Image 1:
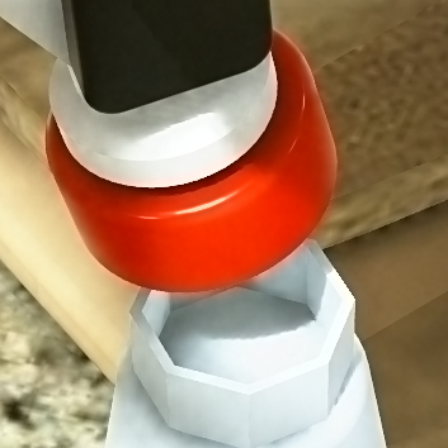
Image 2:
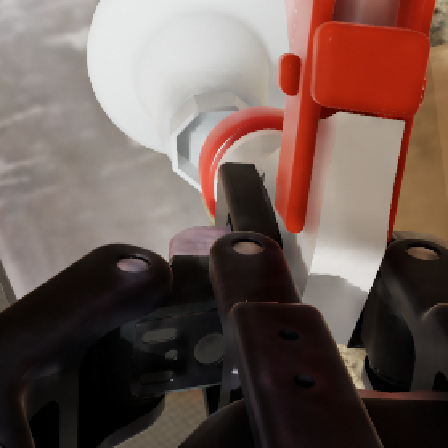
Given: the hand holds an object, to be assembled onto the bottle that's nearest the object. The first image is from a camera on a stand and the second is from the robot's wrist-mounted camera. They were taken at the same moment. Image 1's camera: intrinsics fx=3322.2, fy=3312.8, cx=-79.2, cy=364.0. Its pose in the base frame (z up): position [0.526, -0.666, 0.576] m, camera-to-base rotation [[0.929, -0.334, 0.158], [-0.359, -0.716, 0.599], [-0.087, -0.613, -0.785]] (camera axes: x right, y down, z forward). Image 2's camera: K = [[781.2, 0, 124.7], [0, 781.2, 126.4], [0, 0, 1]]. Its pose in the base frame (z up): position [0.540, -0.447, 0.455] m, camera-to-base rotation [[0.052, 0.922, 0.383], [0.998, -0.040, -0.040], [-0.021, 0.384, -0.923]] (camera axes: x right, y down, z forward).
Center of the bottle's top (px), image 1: (241, 305)
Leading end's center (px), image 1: (203, 180)
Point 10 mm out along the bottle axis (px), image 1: (240, 253)
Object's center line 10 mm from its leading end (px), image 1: (185, 132)
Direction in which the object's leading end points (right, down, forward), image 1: [0.29, 0.53, 0.80]
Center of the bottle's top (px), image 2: (218, 149)
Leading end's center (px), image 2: (260, 168)
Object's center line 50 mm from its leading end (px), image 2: (298, 225)
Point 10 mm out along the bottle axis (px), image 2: (221, 165)
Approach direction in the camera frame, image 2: [0.02, -0.38, 0.92]
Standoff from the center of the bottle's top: 0.0133 m
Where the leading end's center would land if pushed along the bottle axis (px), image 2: (254, 147)
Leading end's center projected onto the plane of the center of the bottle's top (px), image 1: (205, 250)
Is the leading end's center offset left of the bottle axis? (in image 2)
No
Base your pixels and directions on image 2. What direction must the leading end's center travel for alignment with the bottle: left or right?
Left
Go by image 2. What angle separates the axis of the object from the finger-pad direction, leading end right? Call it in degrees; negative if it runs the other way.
0.5
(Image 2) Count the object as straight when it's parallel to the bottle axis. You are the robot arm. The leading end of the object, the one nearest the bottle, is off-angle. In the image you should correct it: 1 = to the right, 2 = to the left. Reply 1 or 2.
1
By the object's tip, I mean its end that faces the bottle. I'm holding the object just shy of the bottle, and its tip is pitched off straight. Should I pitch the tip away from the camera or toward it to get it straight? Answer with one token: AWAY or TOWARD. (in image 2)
TOWARD
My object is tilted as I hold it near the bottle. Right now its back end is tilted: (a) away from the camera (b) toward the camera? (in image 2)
b
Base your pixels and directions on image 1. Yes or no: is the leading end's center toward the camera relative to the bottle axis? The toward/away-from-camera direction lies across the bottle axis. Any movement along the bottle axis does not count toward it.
No
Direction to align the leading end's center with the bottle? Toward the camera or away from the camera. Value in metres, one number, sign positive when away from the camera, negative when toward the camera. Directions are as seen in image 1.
-0.0090
